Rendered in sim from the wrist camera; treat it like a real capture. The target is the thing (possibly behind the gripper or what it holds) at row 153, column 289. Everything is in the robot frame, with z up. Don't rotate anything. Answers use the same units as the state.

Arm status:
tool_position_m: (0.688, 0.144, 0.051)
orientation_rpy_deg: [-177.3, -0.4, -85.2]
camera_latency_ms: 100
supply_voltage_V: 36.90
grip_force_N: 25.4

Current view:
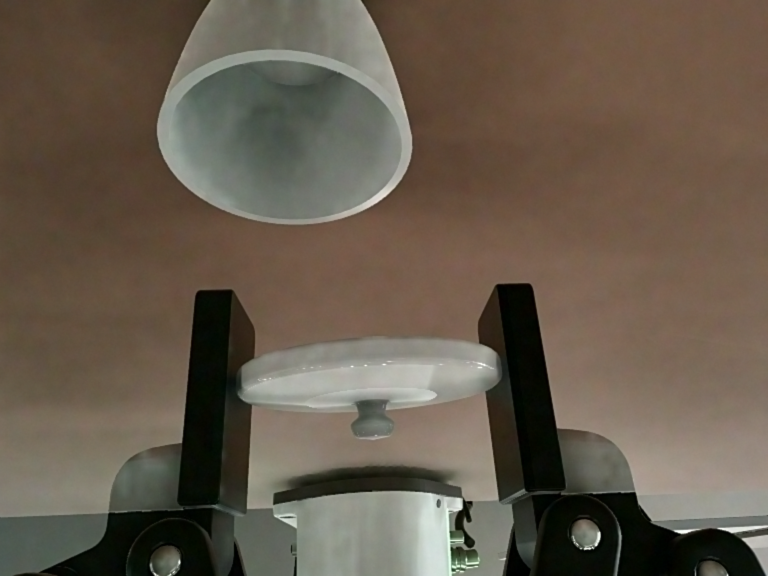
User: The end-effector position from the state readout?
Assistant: (0.688, 0.144, 0.051)
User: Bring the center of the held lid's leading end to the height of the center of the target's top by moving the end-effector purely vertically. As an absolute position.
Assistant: (0.688, 0.144, 0.022)
